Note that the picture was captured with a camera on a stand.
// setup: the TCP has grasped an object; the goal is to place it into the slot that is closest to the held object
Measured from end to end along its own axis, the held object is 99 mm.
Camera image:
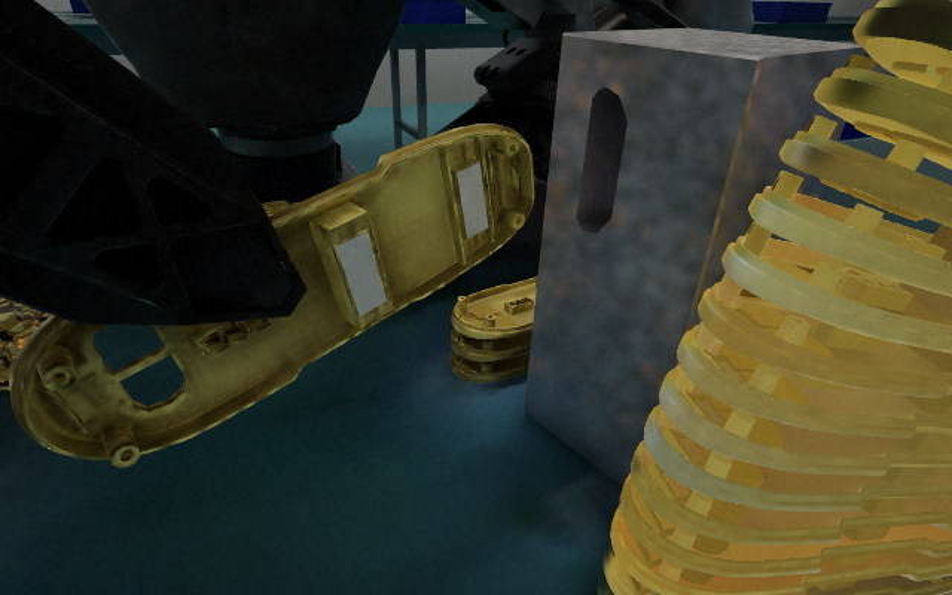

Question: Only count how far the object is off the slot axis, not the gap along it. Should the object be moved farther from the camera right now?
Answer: Yes

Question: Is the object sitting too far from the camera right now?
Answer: No

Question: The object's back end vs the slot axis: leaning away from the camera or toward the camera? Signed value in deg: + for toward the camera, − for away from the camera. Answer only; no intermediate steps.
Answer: -4

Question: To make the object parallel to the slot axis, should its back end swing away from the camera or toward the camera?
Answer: toward

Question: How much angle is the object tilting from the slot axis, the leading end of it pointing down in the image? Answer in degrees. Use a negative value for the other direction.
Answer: -11

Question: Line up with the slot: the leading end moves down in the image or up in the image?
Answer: down

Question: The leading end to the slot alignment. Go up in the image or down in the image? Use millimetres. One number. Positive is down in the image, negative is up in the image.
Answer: 2.9

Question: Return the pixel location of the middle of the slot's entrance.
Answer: (601, 166)

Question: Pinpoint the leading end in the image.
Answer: (528, 171)

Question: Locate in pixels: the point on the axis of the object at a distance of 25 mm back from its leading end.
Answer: (441, 217)

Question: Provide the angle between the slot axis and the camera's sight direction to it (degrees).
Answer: 40

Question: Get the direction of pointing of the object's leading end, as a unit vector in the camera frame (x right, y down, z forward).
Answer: [0.75, -0.48, 0.46]

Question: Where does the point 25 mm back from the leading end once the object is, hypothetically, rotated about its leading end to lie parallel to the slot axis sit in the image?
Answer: (437, 192)
